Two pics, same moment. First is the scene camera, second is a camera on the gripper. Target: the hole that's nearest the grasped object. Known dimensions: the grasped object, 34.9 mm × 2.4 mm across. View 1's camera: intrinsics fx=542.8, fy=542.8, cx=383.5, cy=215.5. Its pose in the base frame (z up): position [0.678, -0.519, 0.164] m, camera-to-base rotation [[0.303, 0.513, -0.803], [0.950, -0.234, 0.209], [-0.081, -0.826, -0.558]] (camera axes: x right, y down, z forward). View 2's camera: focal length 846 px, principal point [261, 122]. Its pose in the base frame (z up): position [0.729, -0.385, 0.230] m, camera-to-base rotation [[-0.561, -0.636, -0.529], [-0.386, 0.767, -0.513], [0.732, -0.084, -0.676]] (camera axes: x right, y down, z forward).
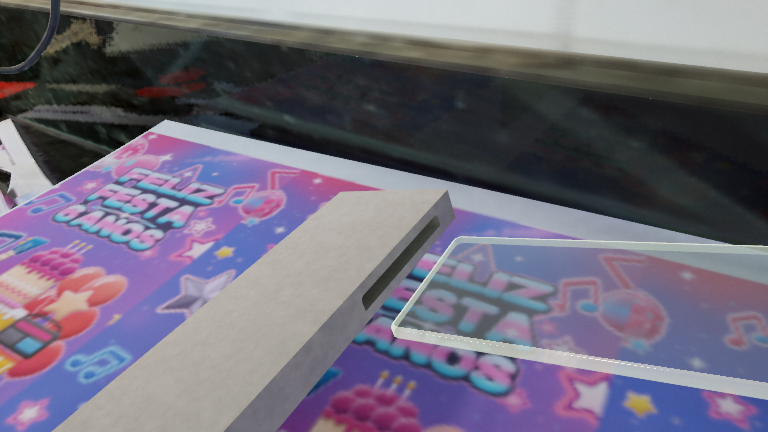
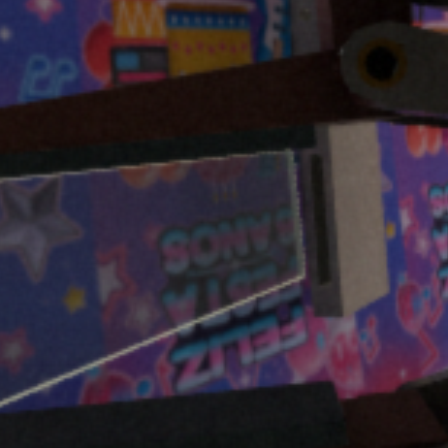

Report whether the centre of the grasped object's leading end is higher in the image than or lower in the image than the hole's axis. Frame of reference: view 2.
Higher
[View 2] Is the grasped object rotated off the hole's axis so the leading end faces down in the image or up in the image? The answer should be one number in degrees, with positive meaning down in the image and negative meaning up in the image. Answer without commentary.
-1
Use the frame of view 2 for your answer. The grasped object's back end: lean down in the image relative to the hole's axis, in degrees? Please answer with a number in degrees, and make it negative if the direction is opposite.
1
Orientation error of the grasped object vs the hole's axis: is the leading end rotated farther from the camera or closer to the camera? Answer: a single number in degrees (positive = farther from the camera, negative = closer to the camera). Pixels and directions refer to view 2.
-1
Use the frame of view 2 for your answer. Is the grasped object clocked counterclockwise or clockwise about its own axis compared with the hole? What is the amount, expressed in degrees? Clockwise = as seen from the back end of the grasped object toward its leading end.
Counterclockwise, 2°
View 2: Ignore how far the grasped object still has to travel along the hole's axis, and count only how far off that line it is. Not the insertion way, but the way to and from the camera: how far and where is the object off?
3.5 mm too far from the camera
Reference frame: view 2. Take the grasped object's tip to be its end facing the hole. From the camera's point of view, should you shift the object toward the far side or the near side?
The near side
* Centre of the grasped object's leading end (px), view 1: [425, 281]
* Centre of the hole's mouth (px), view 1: [404, 258]
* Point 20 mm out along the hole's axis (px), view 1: [480, 262]
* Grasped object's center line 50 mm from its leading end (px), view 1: [666, 302]
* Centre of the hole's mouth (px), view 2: [320, 220]
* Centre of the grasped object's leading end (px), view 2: [296, 212]
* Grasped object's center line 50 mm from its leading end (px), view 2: [197, 237]
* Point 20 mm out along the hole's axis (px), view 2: [289, 228]
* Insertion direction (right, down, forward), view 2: [0.46, 0.00, 0.89]
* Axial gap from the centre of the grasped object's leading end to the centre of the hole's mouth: 6.2 mm
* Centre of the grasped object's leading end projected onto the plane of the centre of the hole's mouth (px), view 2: [305, 210]
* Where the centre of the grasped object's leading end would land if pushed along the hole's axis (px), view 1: [403, 279]
